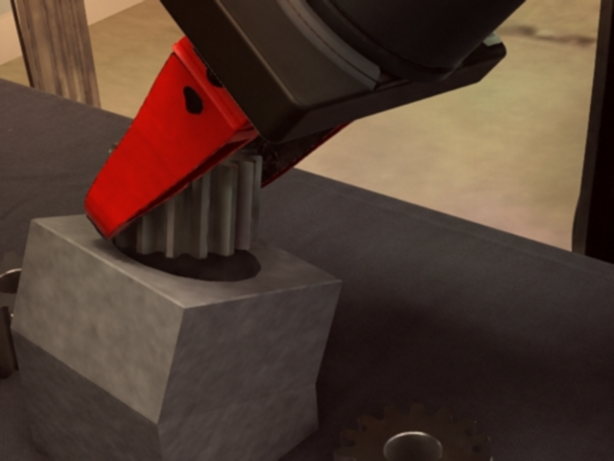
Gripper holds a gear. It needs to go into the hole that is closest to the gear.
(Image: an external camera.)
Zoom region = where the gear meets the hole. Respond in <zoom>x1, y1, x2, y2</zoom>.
<zoom>20, 40, 360, 380</zoom>
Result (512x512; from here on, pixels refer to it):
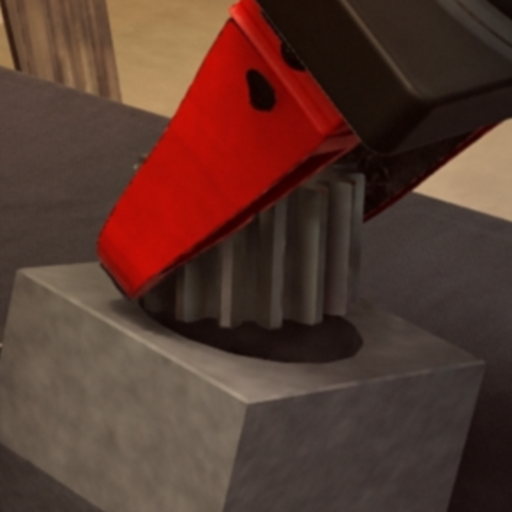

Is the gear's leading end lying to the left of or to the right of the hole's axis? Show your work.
Leading end at (245, 295), hole at (250, 317)
Gap along the axis ≈ 4.2 mm
Pushed straight in, it lands at (240, 316)
Its miss has a component of 10.1 px to the left
Scale that way ≈ 5.32 px/mm
Offset = 10.1 / 5.32 = 1.9 mm
=> Left

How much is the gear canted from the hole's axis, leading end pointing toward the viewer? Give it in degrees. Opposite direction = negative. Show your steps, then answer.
Leading end at (245, 295)
10 mm back along its center line: (247, 244)
If it were straight, that would be at (256, 245)
The difference has a component of 0.3 px away from the viewer
At about 1.54 px/mm, that's 0.3 / 1.54 = 0.2 mm
Its back end leans asin(0.2 / 10) = 1° that way, so its leading end points toward the viewer
=> 1

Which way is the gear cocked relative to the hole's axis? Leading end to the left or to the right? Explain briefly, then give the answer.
Leading end at (245, 295)
10 mm back along its center line: (247, 244)
If it were straight, that would be at (256, 245)
The difference has a component of 9.7 px to the left
At about 5.39 px/mm, that's 9.7 / 5.39 = 1.8 mm
Its back end leans asin(1.8 / 10) = 10° that way, so its leading end points to the right
=> Right

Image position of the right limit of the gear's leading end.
(358, 301)

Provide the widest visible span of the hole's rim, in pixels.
230 px

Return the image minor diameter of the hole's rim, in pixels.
74 px

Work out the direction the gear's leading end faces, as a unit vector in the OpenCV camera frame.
[-0.06, 0.96, 0.28]
